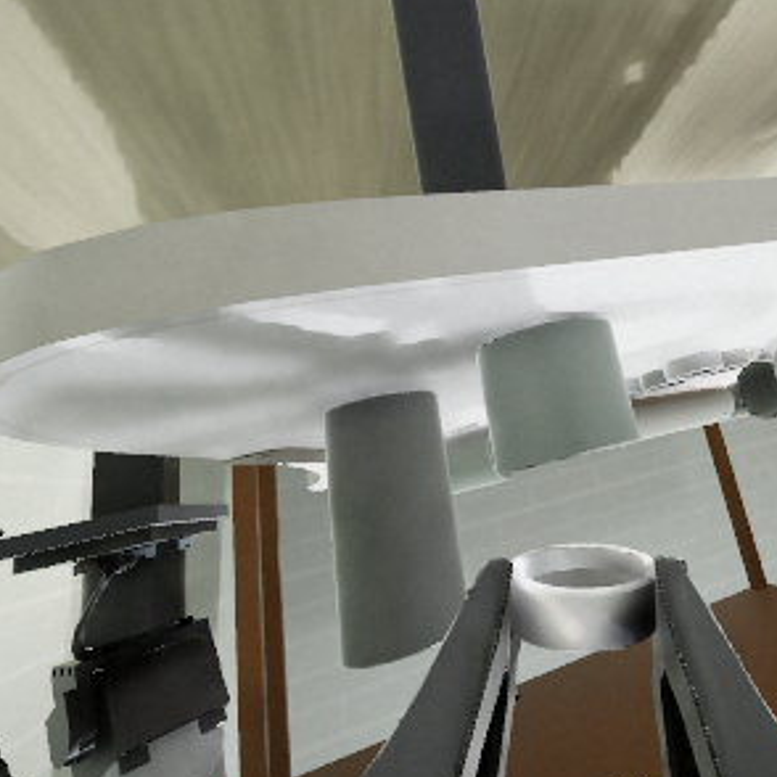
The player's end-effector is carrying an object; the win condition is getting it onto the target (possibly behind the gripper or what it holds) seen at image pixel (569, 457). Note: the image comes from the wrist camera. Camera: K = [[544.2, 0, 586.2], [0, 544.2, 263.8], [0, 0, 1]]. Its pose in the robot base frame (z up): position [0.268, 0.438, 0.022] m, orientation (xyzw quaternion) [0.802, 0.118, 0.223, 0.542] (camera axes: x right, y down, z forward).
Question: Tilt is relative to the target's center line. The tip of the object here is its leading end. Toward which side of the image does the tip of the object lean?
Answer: Right

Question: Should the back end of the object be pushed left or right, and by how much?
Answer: Right, 13°

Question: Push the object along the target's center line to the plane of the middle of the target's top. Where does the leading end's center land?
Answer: (561, 459)

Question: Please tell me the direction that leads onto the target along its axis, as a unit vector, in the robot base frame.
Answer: [0.00, 0.00, -1.00]

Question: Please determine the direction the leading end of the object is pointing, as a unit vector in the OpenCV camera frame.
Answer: [0.00, -0.98, 0.22]

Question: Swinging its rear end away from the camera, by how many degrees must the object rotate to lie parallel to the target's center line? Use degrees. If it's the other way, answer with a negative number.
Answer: -7

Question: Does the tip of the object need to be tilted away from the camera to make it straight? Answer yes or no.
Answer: yes

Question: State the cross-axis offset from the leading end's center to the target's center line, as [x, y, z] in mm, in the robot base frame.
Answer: [0.5, 2.7, 0.0]

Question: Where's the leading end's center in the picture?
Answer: (583, 564)

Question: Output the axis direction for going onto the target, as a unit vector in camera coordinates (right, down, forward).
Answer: [-0.23, -0.92, 0.31]

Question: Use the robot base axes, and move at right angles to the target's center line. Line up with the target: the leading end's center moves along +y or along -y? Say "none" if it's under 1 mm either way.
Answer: +y
